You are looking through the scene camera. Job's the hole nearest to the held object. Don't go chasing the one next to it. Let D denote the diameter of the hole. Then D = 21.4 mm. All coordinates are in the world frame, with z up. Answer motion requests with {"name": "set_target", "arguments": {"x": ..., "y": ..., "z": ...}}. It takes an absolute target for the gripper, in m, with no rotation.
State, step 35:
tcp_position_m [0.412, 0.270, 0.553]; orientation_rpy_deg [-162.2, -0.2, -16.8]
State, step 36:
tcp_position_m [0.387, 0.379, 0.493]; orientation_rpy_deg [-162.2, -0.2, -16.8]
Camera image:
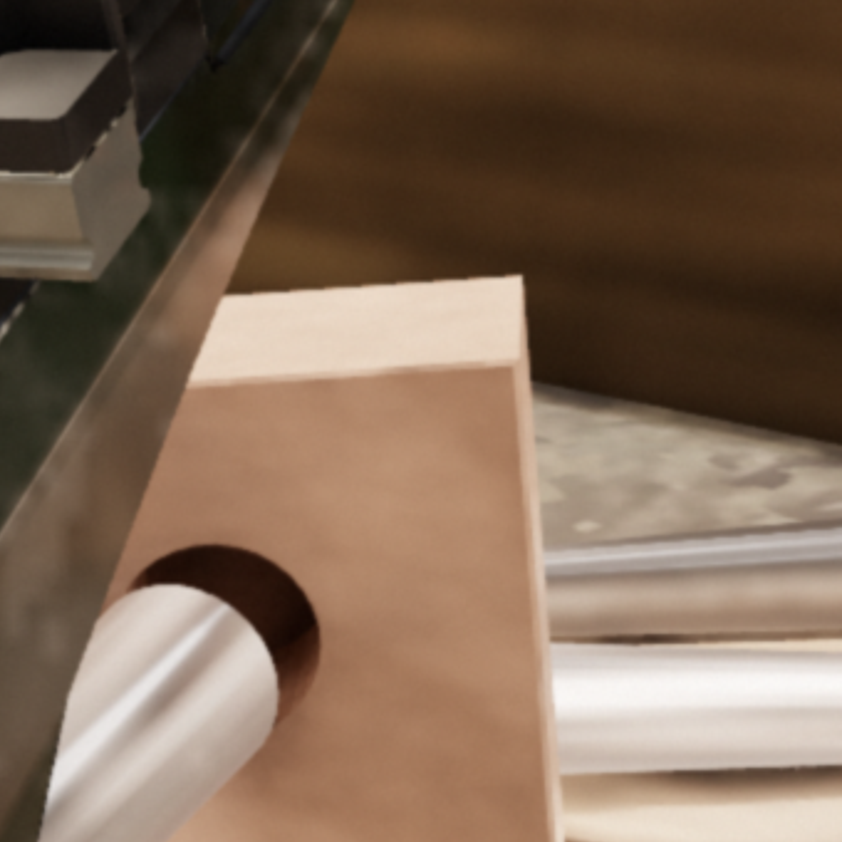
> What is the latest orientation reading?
[-162.2, -0.2, -16.8]
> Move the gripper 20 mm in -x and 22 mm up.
{"name": "set_target", "arguments": {"x": 0.367, "y": 0.379, "z": 0.515}}
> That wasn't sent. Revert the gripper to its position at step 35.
{"name": "set_target", "arguments": {"x": 0.412, "y": 0.270, "z": 0.553}}
